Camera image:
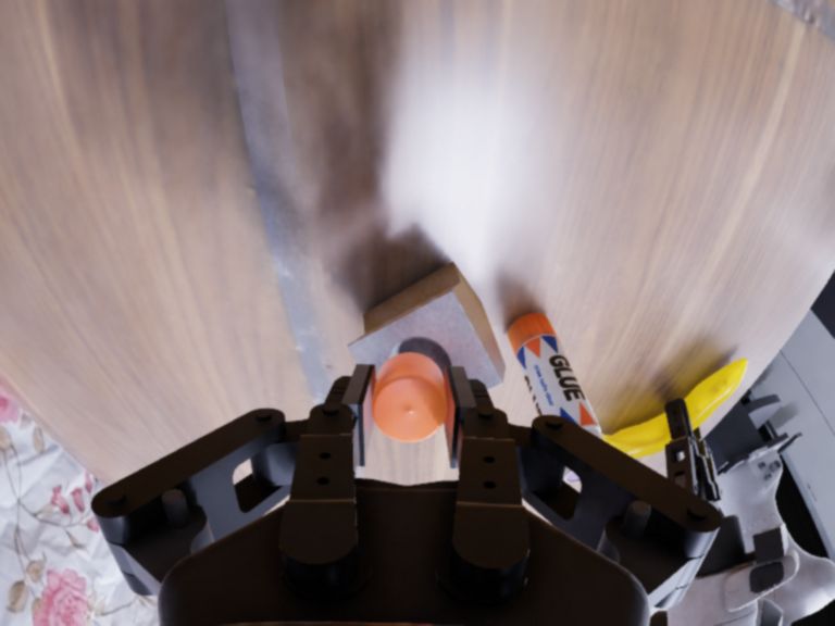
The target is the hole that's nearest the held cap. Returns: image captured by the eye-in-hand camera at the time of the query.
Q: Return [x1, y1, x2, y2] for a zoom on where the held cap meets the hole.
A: [350, 320, 480, 450]
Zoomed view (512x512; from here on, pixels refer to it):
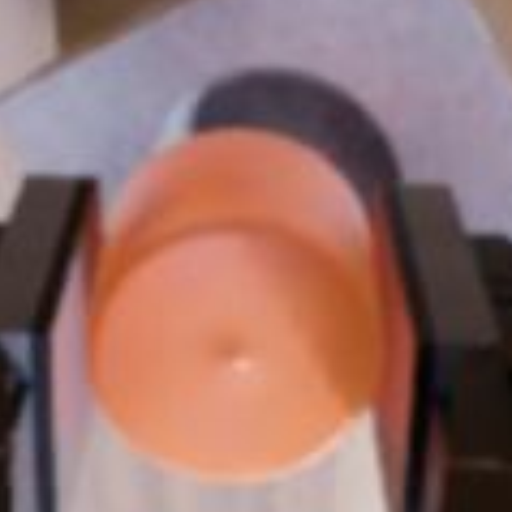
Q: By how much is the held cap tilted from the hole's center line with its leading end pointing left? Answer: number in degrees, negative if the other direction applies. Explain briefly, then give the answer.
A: Leading end at (237, 256)
20 mm back along its center line: (233, 336)
If it were straight, that would be at (178, 334)
The difference has a component of 54.2 px right
At about 10.75 px/mm, that's 54.2 / 10.75 = 5.0 mm
Its tail end leans asin(5.0 / 20) = 14° that way, so its leading end points left
=> +14
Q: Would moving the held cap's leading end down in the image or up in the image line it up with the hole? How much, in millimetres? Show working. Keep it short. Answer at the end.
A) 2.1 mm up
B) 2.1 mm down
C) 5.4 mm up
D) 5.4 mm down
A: Leading end at (237, 256), hole at (275, 191)
Gap along the axis ≈ 14.5 mm
Pushed straight in, it lands at (273, 208)
Its miss has a component of 17.7 px down in the image
Scale that way ≈ 8.57 px/mm
Offset = 17.7 / 8.57 = 2.1 mm
=> A
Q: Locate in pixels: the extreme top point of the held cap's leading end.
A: (236, 128)
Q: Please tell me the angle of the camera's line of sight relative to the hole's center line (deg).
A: 24°
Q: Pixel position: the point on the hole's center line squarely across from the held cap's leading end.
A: (239, 237)
